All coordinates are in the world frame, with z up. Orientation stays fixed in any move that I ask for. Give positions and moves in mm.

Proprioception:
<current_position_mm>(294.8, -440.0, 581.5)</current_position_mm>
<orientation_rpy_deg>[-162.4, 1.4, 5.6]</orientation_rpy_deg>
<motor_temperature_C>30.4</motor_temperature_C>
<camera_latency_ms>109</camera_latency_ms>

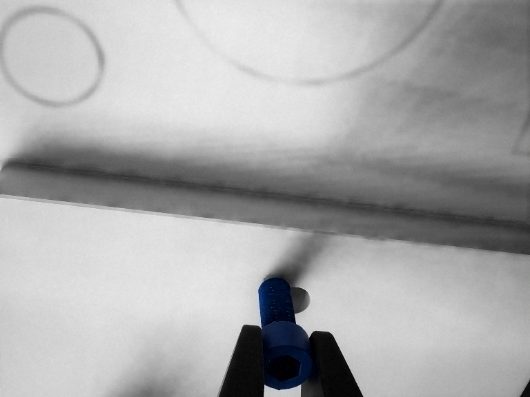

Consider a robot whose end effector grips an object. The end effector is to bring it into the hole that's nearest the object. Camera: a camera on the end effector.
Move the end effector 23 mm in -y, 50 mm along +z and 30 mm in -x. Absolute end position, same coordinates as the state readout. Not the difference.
(264.8, -463.0, 631.5)

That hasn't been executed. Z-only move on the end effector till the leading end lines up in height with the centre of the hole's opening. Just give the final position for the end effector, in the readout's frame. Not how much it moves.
(294.8, -440.0, 580.9)

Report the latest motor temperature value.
30.4 C
